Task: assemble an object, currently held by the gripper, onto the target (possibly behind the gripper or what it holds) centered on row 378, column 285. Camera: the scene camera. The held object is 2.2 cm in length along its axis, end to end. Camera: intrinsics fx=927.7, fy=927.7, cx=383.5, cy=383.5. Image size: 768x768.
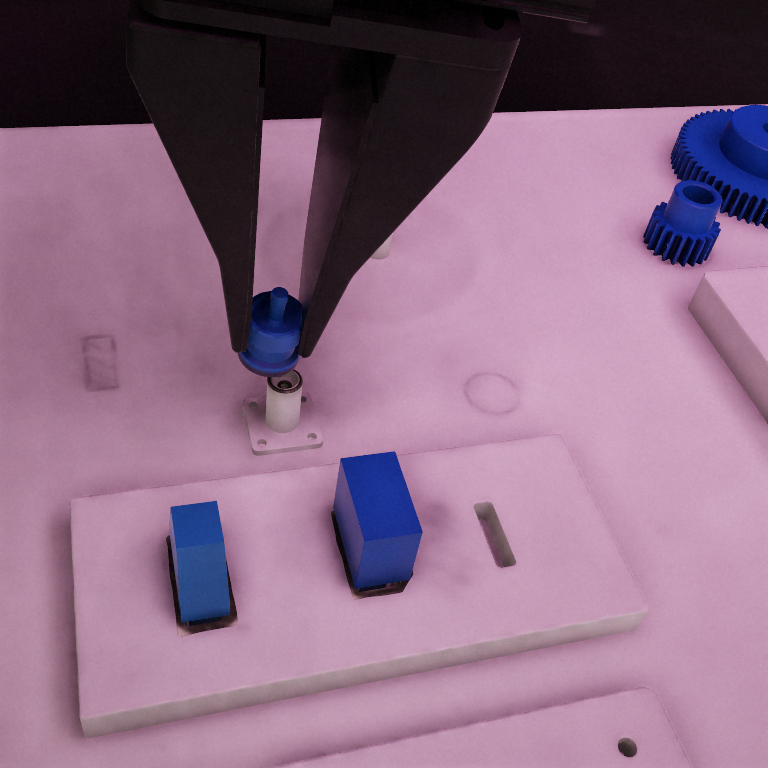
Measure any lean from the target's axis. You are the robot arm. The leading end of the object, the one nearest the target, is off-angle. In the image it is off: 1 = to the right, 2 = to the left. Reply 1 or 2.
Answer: 2
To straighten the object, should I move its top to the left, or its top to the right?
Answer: Top to the left
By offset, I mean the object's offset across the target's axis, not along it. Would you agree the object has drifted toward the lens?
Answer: No
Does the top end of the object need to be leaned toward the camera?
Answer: No
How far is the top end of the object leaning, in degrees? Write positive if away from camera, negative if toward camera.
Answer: -8.9°
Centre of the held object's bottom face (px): (268, 353)
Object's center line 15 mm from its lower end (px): (276, 313)
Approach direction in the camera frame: [-0.12, 0.68, 0.72]
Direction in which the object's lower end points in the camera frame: [-0.21, 0.56, 0.80]
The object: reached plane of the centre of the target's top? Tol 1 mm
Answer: No
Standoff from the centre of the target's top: 7 mm
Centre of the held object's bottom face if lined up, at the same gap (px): (286, 359)
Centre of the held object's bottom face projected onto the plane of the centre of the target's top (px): (267, 373)
